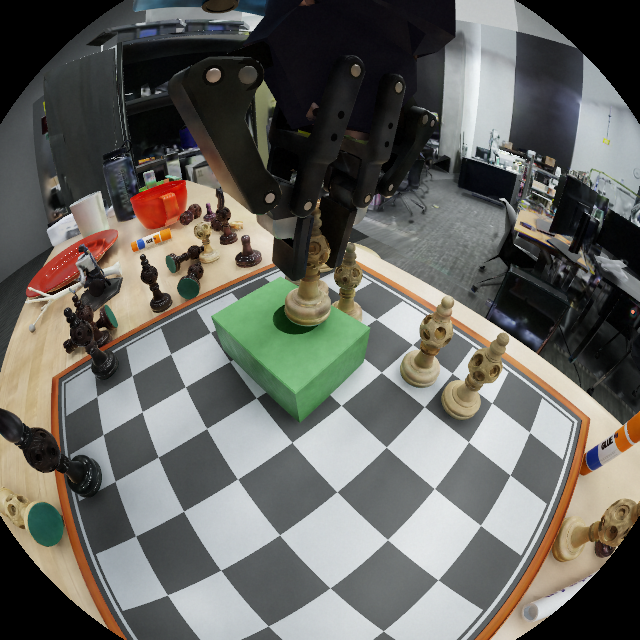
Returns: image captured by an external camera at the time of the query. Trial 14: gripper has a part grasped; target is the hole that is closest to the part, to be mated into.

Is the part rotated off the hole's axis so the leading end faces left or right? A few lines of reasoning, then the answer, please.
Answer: Leading end at (307, 311)
50 mm back along its center line: (310, 239)
If it were straight, that would be at (304, 239)
The difference has a component of 6.2 px right
At about 1.91 px/mm, that's 6.2 / 1.91 = 3.2 mm
Its top leans asin(3.2 / 50) = 4° that way, so its leading end points left
=> left
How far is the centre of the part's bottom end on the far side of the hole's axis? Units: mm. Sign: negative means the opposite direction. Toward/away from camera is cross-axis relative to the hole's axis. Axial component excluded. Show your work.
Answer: Leading end at (307, 311), hole at (296, 316)
Gap along the axis ≈ 4.6 mm
Pushed straight in, it lands at (307, 317)
Its miss has a component of 1.0 px to the near side
Scale that way ≈ 1.03 px/mm
Offset = 1.0 / 1.03 = 1.0 mm
=> -1.0
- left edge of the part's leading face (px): (284, 312)
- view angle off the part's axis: 50°
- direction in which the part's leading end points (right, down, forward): [-0.06, 0.75, 0.66]
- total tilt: 4°
